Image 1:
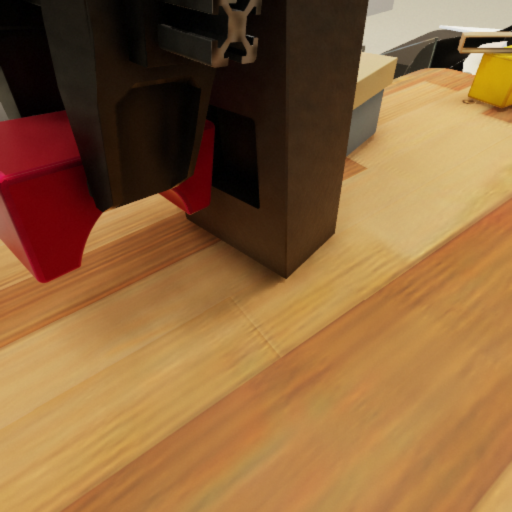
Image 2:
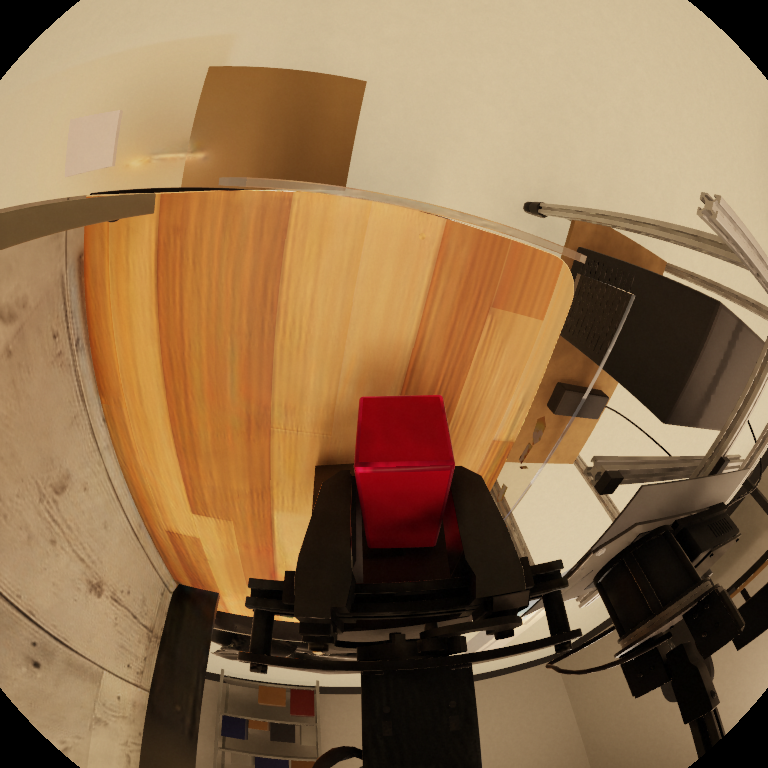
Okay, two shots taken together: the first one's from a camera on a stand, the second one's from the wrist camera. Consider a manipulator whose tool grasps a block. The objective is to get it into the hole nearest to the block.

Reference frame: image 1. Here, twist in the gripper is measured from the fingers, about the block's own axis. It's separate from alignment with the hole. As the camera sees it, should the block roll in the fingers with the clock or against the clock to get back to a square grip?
against the clock

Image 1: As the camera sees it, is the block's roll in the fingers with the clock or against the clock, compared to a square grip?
with the clock

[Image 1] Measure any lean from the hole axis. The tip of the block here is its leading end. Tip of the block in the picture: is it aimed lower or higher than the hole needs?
lower

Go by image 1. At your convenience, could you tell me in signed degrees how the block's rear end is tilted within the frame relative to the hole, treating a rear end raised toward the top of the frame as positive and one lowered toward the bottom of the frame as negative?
+7.4°

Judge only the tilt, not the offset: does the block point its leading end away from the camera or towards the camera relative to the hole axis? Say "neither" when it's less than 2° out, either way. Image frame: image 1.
away

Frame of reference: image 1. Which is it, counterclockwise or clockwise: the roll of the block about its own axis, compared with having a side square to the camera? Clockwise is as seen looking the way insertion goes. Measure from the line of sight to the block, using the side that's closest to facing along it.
clockwise

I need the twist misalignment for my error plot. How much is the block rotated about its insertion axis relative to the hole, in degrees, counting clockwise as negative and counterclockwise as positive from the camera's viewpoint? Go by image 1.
-6.1°

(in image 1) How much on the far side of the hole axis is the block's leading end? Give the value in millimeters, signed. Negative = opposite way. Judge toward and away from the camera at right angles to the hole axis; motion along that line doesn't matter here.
12.9

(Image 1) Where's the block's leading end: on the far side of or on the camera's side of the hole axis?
far side

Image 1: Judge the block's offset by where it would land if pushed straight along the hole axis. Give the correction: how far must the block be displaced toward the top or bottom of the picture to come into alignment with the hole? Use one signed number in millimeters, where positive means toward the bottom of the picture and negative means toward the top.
+7.2 mm
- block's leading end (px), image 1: [186, 151]
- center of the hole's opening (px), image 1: [224, 155]
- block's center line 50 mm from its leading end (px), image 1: [38, 198]
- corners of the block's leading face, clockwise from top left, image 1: [158, 92], [217, 122], [212, 206], [162, 173]
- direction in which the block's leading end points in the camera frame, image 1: [0.65, -0.44, 0.63]
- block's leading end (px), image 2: [401, 517]
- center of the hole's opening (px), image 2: [368, 528]
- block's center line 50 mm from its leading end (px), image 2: [402, 448]
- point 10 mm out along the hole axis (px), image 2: [367, 515]
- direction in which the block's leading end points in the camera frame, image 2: [0.03, 0.76, 0.65]
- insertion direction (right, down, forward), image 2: [0.02, 0.86, 0.50]
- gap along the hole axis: 5.1 mm
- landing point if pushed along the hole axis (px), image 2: [400, 524]
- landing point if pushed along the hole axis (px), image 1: [196, 145]

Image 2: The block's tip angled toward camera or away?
away

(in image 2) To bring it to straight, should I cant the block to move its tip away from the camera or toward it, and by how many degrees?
Tip toward the camera, 9.9°
